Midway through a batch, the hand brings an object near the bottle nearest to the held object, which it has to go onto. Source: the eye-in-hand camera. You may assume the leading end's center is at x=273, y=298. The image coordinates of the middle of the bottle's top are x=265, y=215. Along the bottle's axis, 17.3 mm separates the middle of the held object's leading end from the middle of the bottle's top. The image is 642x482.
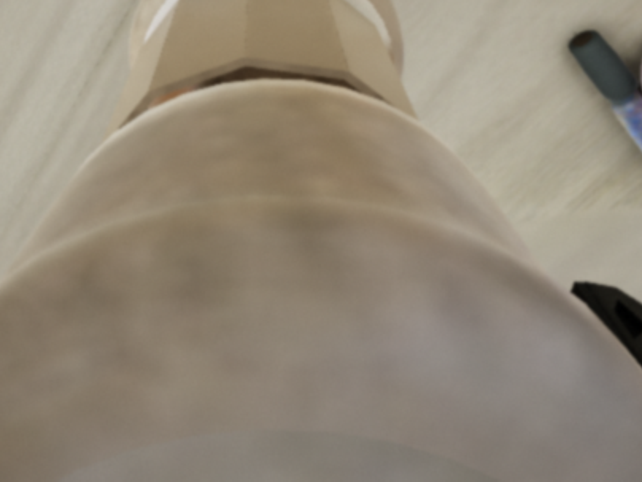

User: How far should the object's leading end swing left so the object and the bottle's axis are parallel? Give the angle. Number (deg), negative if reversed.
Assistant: +1
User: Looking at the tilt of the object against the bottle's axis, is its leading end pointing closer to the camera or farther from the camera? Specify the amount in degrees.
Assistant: 12° farther
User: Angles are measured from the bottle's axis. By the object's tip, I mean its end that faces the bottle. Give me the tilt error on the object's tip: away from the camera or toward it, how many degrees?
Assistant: Away from the camera, 12°
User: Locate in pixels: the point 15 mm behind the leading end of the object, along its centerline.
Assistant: x=274, y=379
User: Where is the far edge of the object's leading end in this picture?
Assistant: x=276, y=472
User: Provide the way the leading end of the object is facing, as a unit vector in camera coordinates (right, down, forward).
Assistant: [0.00, -0.30, 0.95]
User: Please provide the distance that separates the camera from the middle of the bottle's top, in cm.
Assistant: 9.8 cm
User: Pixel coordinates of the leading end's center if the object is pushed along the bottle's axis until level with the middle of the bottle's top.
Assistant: x=271, y=215
